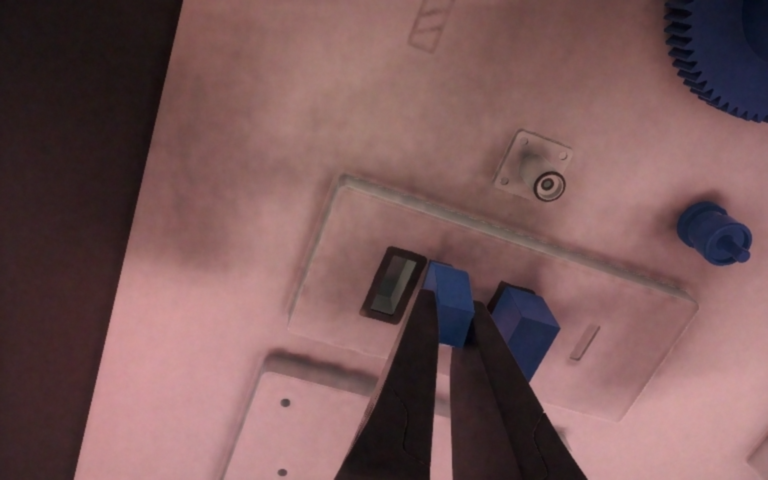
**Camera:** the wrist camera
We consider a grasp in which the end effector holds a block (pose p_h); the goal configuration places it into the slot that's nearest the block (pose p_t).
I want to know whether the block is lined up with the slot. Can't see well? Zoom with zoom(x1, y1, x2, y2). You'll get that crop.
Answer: zoom(320, 210, 500, 390)
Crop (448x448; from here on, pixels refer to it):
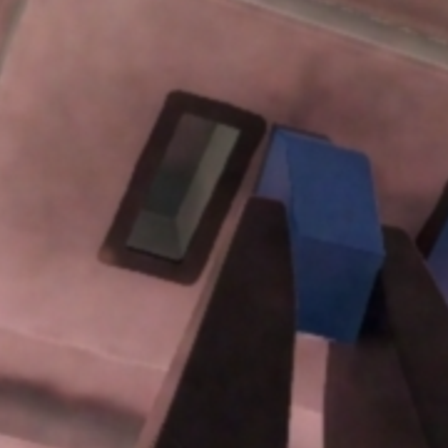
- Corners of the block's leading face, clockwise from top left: (273, 122), (328, 136), (282, 283), (227, 271)
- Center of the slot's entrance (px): (182, 190)
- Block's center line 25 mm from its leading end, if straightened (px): (310, 332)
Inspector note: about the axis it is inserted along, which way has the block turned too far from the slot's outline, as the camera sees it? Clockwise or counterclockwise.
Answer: counterclockwise
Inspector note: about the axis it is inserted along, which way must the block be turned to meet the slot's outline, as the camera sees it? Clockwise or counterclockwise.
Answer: clockwise
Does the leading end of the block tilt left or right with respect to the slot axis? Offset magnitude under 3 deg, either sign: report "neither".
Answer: Left
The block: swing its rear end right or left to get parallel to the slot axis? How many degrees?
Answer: Left, 5 deg
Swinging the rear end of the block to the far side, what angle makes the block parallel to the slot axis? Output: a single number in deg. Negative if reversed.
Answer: +11
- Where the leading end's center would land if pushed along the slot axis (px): (272, 185)
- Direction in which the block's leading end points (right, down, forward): [-0.11, -0.24, 0.96]
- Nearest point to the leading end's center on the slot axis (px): (185, 209)
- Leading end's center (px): (277, 204)
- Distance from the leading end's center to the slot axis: 10.6 mm
